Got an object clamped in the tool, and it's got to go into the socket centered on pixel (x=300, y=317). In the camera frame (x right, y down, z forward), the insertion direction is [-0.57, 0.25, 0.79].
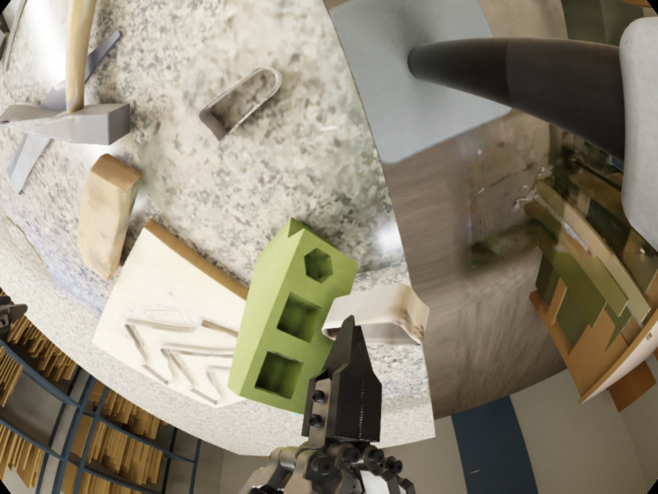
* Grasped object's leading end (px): (331, 321)
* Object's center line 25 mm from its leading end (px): (363, 319)
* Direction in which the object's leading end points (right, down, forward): [-0.66, 0.23, 0.72]
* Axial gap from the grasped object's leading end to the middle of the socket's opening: 9.1 mm
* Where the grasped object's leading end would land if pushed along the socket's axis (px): (322, 321)
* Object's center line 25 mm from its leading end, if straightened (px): (359, 319)
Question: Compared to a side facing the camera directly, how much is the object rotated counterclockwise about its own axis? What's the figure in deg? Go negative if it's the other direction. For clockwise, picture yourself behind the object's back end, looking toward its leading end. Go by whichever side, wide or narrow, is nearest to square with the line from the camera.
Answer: -32
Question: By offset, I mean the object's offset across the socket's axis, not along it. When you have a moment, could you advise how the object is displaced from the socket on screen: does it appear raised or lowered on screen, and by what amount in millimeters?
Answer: Lowered, 3.3 mm
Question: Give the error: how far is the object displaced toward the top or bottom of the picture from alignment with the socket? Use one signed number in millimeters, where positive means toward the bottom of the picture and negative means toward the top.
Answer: +3.3 mm
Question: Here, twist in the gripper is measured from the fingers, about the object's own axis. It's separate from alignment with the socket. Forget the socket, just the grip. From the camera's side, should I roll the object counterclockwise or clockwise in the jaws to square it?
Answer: counterclockwise
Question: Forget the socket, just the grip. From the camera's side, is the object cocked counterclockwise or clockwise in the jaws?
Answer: clockwise
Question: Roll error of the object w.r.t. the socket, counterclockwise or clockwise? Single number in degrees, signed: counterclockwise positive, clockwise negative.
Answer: -7
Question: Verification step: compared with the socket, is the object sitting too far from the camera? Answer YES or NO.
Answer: YES
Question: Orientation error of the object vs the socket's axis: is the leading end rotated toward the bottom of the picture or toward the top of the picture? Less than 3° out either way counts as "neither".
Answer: neither
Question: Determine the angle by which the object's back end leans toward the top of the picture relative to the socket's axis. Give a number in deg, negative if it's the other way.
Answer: 0
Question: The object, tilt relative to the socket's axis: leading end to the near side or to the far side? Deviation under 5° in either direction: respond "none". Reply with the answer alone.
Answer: Near side
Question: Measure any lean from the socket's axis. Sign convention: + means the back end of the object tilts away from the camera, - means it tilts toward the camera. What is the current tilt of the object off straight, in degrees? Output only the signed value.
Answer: +7
